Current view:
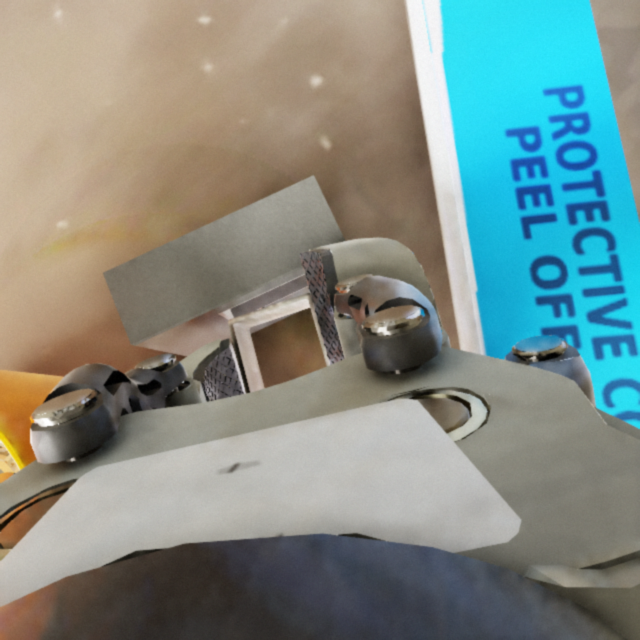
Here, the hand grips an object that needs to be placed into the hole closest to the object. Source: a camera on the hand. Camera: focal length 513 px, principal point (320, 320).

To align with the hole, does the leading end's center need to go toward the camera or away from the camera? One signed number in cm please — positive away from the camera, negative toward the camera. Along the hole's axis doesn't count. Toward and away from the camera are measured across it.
0.0

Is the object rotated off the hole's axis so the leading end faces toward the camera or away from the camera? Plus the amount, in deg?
away, 0.3°

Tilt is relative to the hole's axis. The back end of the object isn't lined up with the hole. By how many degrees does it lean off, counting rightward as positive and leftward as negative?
-8.0°

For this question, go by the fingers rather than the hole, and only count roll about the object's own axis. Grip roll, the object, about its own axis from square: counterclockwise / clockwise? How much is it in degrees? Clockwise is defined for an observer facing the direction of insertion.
counterclockwise, 9.8°

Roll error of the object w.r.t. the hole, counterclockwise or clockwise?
counterclockwise
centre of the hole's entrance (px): (270, 297)
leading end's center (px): (275, 309)
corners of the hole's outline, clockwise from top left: (222, 312), (309, 272), (313, 283), (234, 319)
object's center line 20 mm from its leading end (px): (294, 375)
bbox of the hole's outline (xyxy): [222, 272, 313, 319]
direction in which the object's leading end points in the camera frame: [-0.28, -0.94, 0.17]
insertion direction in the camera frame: [-0.41, -0.90, 0.15]
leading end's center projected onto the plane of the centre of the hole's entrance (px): (269, 297)
